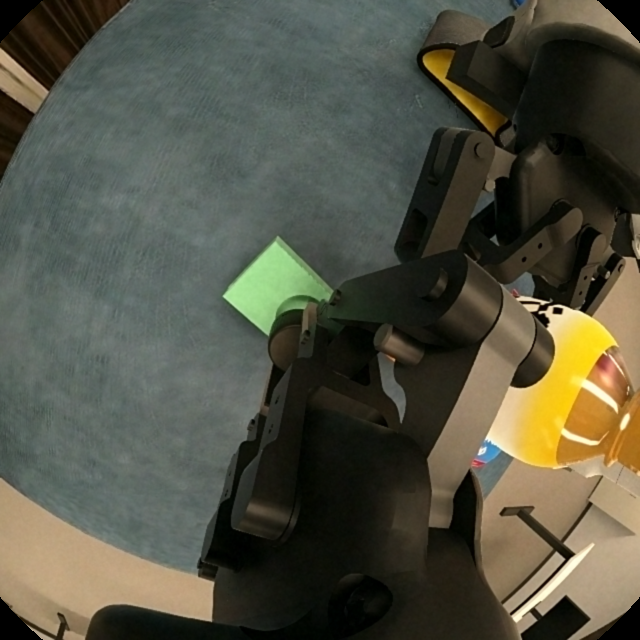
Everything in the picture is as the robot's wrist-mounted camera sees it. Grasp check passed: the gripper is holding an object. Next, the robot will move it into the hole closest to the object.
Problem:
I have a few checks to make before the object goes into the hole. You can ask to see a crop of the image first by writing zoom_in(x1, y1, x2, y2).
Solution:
zoom_in(250, 260, 370, 380)
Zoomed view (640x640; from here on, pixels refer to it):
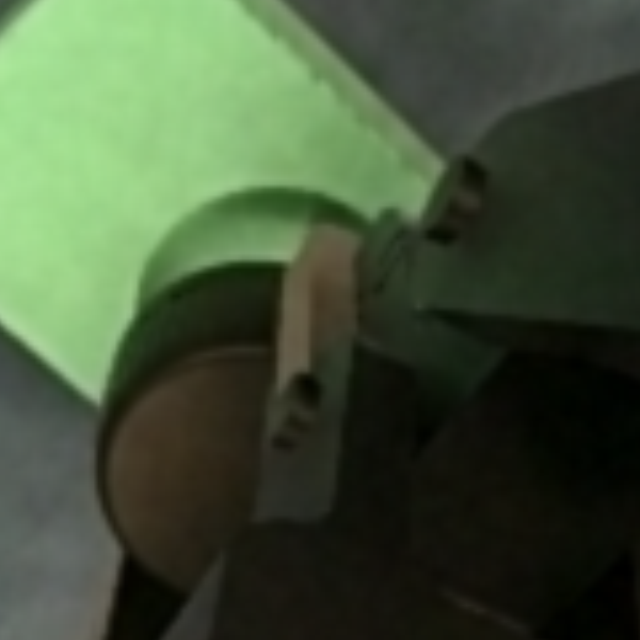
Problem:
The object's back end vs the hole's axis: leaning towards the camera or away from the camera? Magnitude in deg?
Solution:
0 degrees
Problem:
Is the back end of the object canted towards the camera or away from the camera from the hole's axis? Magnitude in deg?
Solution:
0 degrees
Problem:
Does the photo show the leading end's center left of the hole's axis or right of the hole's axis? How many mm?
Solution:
2 mm left
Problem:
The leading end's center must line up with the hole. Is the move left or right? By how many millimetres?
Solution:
2 mm right
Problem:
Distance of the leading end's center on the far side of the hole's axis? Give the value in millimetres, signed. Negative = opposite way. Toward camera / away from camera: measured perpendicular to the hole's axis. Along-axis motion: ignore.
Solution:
-2
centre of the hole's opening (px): [274, 318]
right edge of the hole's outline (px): [414, 316]
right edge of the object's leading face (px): [405, 393]
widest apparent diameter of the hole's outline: 280 px
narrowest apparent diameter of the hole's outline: 252 px
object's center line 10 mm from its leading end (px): [255, 447]
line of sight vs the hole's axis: 25 degrees
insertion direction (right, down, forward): [-0.07, -0.43, 0.90]
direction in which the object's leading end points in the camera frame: [-0.05, -0.43, 0.90]
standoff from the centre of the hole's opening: 21 mm
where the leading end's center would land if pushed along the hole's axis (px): [256, 304]
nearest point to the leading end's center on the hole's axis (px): [277, 410]
